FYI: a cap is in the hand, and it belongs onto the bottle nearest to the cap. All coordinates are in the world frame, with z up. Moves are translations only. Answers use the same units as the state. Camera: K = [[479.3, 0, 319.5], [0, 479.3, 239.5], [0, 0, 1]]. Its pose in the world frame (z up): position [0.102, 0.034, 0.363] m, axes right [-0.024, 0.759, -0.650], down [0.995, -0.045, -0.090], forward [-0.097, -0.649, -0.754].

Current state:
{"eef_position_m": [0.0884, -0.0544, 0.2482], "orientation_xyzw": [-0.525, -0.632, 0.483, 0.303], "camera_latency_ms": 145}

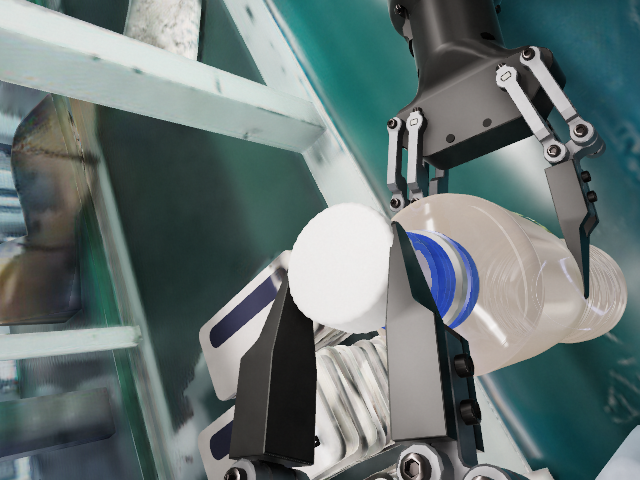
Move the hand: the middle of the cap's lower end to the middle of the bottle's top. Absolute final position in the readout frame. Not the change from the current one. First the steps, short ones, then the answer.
Now at [0.0884, -0.0544, 0.2482]
Move by [0.0021, 0.0071, -0.0059]
x: 0.0884 + 0.0021 = 0.0905
y: -0.0544 + 0.0071 = -0.0473
z: 0.2482 - 0.0059 = 0.2423
So: [0.0905, -0.0473, 0.2423]
